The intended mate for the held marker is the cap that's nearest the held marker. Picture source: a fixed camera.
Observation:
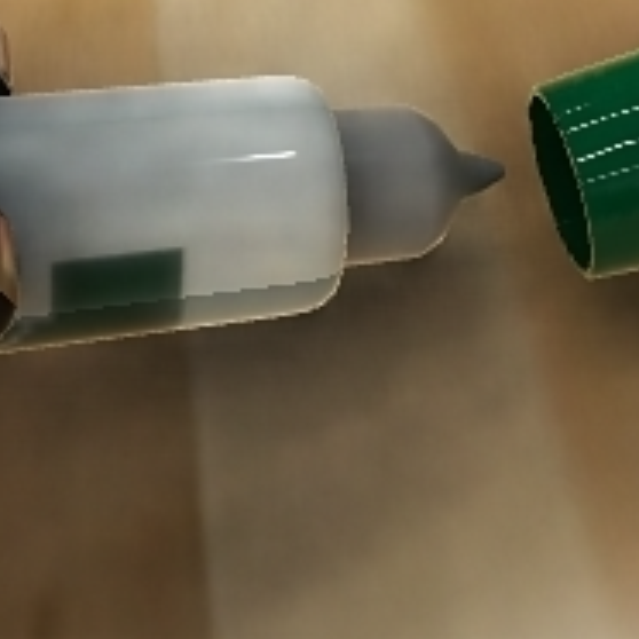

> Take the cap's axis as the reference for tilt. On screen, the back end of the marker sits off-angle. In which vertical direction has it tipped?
Up
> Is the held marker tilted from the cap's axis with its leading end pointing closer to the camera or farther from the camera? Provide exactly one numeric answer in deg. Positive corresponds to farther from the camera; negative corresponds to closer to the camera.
+12
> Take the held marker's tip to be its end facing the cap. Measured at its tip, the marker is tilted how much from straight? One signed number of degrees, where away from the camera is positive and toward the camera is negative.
+12°
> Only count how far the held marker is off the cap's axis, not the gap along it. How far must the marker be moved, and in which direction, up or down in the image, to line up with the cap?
2.0 mm down
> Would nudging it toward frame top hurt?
Yes
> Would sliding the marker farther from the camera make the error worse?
Yes
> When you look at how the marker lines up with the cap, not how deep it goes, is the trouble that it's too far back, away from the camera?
Yes
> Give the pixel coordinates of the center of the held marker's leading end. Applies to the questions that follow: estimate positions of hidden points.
(502, 170)
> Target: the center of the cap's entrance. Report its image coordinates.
(559, 181)
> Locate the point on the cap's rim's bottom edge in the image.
(585, 271)
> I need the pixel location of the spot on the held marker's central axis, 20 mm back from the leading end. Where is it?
(257, 195)
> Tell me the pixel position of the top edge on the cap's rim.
(533, 95)
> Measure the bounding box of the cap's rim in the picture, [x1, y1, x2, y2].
[530, 95, 591, 270]
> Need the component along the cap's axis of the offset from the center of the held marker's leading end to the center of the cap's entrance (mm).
3.3
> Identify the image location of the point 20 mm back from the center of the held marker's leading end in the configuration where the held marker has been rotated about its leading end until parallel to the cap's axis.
(258, 240)
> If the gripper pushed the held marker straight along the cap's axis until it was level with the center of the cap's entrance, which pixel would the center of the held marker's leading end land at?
(541, 159)
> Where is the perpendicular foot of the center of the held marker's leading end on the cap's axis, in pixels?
(518, 193)
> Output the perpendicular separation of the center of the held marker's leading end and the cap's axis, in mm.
4.8
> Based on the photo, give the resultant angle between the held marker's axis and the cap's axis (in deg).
15
